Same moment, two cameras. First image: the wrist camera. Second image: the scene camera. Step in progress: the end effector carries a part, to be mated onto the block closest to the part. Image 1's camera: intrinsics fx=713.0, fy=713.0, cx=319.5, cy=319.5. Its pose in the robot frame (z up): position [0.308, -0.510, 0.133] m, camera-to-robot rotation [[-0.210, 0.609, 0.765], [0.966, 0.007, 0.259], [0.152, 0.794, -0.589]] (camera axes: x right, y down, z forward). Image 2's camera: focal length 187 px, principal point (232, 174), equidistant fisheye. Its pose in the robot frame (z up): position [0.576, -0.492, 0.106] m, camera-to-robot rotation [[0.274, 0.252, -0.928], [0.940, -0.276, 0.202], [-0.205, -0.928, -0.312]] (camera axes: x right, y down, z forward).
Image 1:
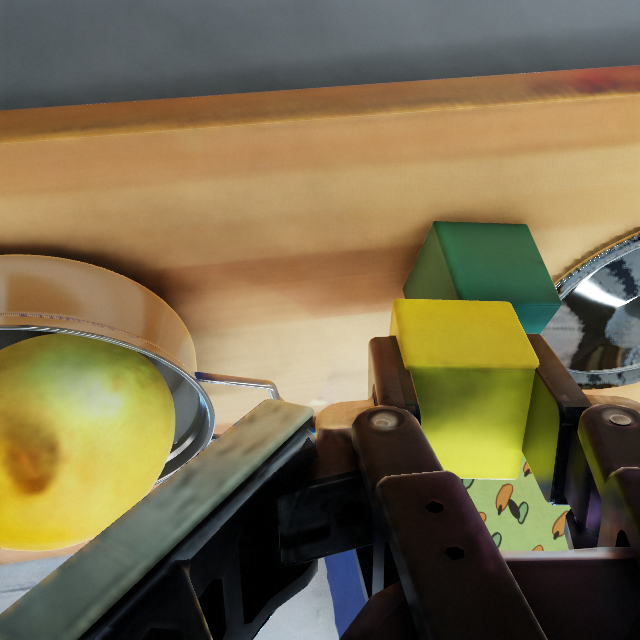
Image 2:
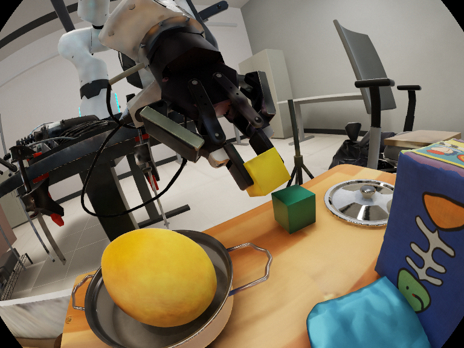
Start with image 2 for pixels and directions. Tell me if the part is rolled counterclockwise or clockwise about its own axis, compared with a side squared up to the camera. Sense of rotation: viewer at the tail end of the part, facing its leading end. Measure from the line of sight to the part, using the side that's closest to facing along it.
counterclockwise

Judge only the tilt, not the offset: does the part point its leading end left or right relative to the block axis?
right

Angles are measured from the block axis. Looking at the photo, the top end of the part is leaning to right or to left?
left

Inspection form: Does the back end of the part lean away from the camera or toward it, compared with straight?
The back end leans 13° away from the camera.

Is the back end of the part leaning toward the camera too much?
No

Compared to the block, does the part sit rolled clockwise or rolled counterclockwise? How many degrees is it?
8° counterclockwise

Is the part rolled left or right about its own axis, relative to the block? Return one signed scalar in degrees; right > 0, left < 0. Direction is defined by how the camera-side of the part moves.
8

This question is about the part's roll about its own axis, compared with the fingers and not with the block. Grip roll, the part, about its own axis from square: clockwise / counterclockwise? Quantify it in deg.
3° clockwise
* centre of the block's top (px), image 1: (491, 337)
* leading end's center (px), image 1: (443, 352)
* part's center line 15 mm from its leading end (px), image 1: (454, 388)
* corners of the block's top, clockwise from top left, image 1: (461, 302), (565, 303), (516, 368), (423, 369)
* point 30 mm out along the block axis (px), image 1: (527, 436)
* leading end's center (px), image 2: (269, 188)
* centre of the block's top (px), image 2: (292, 193)
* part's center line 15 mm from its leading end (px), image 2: (261, 172)
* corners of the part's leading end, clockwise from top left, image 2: (249, 197), (273, 182), (291, 178), (264, 196)
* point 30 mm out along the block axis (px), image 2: (289, 160)
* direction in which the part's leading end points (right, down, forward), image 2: [0.48, 0.88, 0.00]
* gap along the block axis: 9 mm
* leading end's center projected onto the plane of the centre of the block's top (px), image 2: (271, 197)
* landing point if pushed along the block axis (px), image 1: (435, 324)
